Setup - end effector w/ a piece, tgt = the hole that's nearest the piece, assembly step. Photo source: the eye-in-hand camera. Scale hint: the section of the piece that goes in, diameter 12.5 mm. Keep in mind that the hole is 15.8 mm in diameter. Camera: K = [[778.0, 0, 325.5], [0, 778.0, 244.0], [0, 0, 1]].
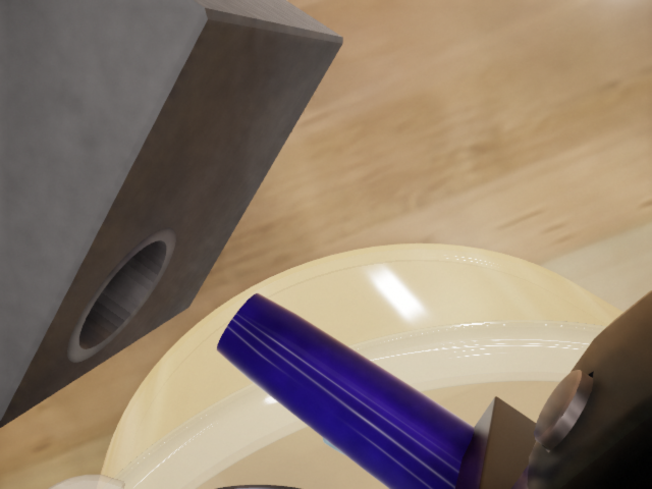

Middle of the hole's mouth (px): [124, 294]
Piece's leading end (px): [238, 322]
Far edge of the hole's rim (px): [139, 303]
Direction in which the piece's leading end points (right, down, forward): [-0.82, -0.55, 0.15]
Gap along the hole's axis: 11.5 mm
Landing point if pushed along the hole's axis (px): [169, 273]

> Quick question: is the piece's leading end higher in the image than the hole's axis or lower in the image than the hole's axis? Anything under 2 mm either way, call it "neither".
Higher

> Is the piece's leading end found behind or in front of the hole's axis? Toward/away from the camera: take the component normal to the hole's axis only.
Behind

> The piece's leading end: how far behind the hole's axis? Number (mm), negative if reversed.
11.0

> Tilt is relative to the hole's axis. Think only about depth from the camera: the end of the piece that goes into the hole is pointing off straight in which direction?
Away from the camera

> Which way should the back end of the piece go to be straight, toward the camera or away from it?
Away from the camera, by 3°.

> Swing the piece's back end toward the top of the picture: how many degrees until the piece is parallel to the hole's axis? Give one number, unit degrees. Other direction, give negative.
0

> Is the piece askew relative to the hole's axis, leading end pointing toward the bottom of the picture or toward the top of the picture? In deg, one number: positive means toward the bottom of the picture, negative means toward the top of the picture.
0
